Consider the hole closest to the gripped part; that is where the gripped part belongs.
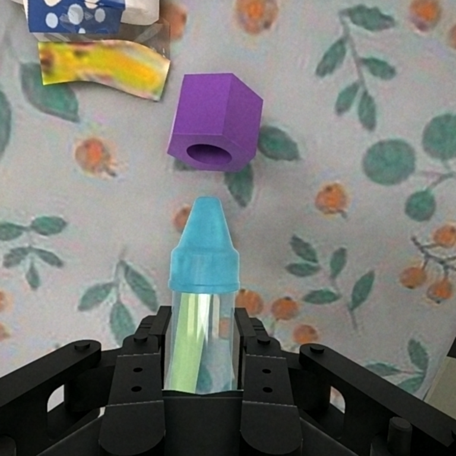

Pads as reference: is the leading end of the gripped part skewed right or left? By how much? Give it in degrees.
0°
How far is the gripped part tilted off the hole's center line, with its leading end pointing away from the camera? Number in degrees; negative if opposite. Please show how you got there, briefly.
If it were straight, the gripped part would be seen about 73° from end-on
It's seen about 83° from end-on
Its rear end leans 83 - 73 = 10° away from the camera, so its leading end points towards the camera
Answer: -10
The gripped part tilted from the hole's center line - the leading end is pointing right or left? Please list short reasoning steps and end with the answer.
Leading end at (207, 197)
50 mm back along its center line: (203, 304)
If it were straight, that would be at (189, 305)
The difference has a component of 14.2 px right
At about 2.22 px/mm, that's 14.2 / 2.22 = 6.4 mm
Its rear end leans asin(6.4 / 50) = 7° that way, so its leading end points left
Answer: Left
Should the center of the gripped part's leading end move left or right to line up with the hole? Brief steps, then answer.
Leading end at (207, 197), hole at (209, 155)
Gap along the axis ≈ 21.5 mm
Pushed straight in, it lands at (215, 155)
Its miss has a component of 5.8 px right
Scale that way ≈ 2.07 px/mm
Offset = 5.8 / 2.07 = 2.8 mm
Answer: Left
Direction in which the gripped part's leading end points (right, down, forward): [0.04, -1.00, 0.03]
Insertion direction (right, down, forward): [0.15, -0.96, 0.22]
